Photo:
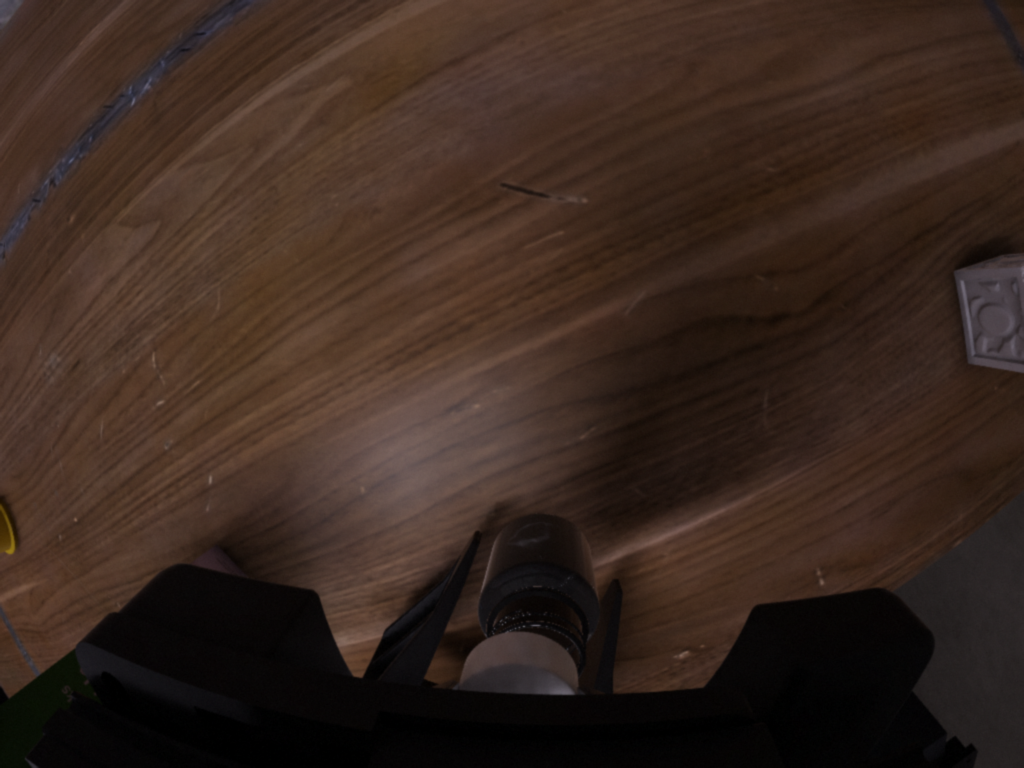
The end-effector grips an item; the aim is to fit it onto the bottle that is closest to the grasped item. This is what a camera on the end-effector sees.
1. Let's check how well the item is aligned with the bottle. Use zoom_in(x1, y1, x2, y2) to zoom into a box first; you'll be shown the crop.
zoom_in(390, 538, 620, 768)
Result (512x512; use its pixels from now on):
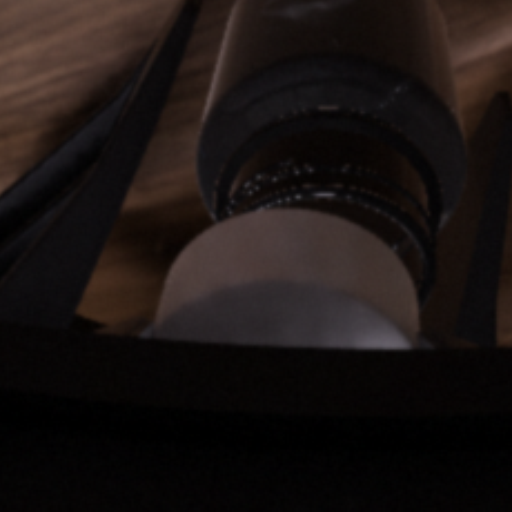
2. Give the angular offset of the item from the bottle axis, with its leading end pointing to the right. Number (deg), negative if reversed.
0
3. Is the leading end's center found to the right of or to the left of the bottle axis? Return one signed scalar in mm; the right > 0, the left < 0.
-5
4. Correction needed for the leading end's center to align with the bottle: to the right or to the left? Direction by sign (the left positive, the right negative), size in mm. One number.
-5
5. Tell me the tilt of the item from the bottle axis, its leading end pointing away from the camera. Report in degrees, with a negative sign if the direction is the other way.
6
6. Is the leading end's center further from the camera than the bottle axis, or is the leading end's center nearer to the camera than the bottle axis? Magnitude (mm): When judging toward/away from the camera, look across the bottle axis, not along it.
Further, 4 mm
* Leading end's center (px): [289, 311]
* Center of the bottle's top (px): [324, 277]
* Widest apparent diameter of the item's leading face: 254 px
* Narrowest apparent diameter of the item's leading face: 194 px
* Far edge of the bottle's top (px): [317, 354]
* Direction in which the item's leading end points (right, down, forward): [0.07, -0.03, 1.00]
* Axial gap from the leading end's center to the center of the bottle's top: 4 mm
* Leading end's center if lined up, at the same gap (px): [323, 294]
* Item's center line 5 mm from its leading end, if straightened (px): [287, 333]
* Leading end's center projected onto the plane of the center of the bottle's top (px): [291, 294]
